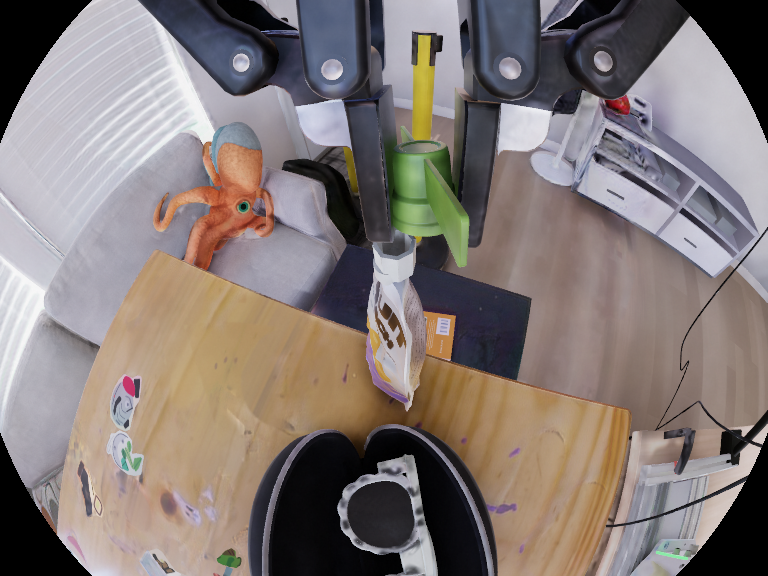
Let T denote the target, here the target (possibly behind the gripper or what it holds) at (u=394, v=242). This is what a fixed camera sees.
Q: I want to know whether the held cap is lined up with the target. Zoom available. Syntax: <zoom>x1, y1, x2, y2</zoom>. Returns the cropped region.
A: <zoom>320, 130, 510, 320</zoom>
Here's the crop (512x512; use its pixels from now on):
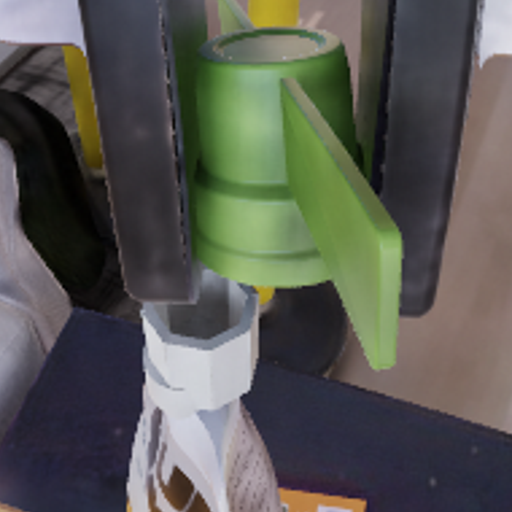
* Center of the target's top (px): x=200, y=302
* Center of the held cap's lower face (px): x=285, y=239
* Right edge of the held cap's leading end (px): x=377, y=233
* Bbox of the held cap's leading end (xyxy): [194, 197, 378, 290]
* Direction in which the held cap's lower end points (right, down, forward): [0.15, 0.72, 0.68]
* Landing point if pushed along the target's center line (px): x=282, y=288
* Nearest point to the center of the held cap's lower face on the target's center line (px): x=197, y=253
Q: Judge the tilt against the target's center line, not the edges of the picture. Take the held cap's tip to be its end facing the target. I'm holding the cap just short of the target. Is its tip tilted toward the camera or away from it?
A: Toward the camera.
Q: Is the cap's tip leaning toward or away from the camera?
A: It's leaning toward the camera.
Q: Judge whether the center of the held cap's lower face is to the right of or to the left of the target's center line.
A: Right
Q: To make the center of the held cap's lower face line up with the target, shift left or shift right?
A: Left
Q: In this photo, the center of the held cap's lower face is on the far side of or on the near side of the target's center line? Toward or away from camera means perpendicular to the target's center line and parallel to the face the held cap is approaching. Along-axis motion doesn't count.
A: Far side
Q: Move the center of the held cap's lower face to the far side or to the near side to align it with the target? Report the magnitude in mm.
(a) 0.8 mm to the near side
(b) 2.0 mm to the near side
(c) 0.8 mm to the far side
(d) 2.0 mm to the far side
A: b
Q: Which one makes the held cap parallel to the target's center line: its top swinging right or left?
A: Right
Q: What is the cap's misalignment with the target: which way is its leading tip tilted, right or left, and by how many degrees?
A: Right, 6 degrees
